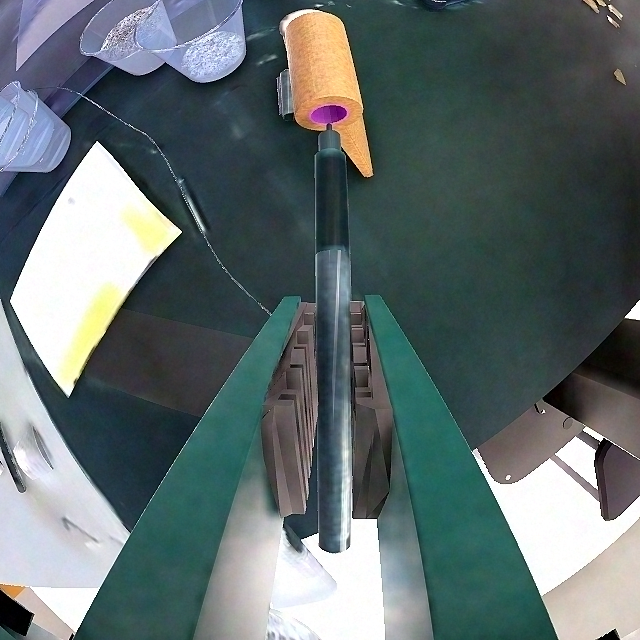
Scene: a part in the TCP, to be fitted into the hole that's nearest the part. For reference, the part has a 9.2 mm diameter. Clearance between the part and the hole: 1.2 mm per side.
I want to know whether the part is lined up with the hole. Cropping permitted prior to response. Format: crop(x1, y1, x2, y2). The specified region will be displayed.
crop(210, 90, 360, 240)
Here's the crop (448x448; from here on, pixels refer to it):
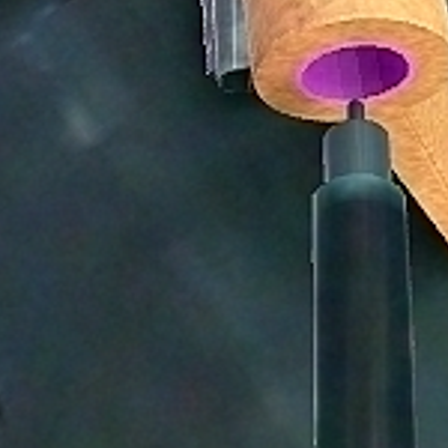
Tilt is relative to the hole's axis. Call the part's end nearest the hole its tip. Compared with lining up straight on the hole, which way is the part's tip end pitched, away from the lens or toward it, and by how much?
Away from the lens, 12.5°
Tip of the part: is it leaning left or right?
Right.
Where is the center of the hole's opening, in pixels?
[356, 73]
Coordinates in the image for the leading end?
[355, 101]
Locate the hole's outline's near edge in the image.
[351, 45]
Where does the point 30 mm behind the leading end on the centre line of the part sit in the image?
[362, 339]
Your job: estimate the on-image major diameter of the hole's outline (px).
109 px
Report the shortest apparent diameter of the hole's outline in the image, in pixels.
53 px
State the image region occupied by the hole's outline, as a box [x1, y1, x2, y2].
[302, 45, 410, 99]
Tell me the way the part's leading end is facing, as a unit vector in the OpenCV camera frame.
[-0.01, -0.99, 0.12]
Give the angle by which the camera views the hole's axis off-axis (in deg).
58.2°
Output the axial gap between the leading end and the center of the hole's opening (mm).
4 mm
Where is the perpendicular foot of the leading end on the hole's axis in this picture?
[360, 101]
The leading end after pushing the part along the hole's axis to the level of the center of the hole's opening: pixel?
[351, 74]
